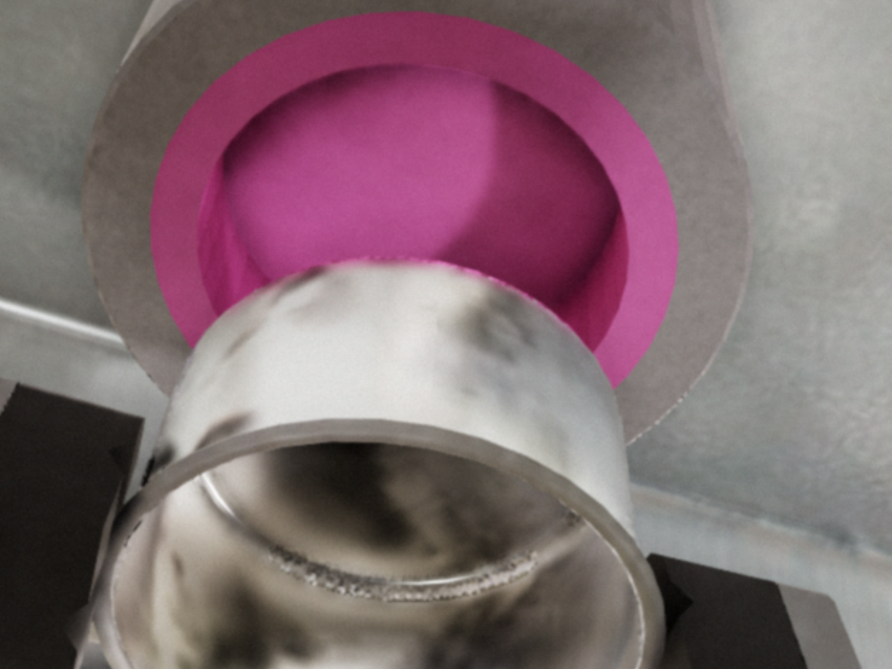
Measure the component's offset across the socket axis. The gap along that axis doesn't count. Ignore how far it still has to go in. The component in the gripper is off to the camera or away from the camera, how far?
Away from the camera, 3 mm.
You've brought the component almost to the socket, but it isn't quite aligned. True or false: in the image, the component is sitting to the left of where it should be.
False
